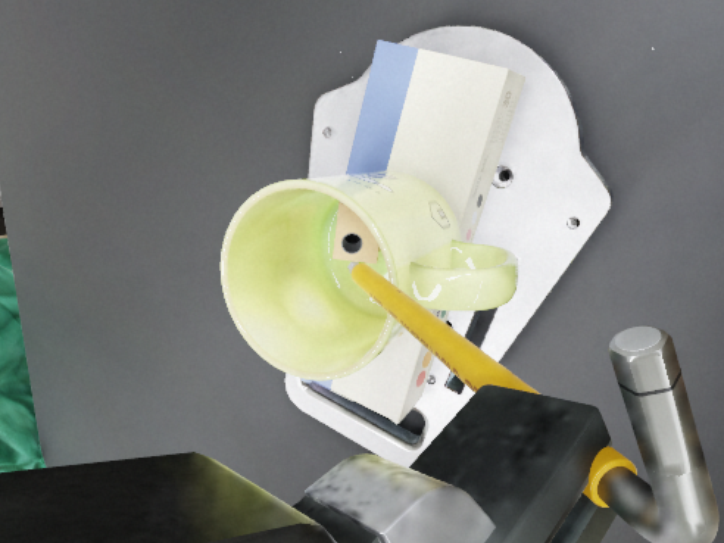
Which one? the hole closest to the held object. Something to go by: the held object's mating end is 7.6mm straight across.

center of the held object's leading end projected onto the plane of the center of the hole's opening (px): (354,246)
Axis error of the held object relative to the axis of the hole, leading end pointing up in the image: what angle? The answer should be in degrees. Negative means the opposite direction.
0
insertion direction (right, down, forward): [0.03, -0.25, 0.97]
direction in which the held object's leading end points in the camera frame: [-0.23, -0.24, 0.94]
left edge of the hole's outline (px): (342,243)
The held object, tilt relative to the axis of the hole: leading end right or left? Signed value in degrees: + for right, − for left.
-15
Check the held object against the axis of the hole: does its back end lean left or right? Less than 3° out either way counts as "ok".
right
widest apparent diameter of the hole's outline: 19 px
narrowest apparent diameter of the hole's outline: 19 px
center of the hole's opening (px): (351,243)
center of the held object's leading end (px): (353,266)
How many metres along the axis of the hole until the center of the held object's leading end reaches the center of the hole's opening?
Can't tell exactly when looking along the axis: probably 0.0360 to 0.0630 m. A look from the side would help.
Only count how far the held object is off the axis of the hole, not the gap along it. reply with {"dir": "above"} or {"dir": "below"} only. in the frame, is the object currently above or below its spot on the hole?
{"dir": "below"}
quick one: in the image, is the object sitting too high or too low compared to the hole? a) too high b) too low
b
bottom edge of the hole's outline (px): (351,252)
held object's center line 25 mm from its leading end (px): (372,282)
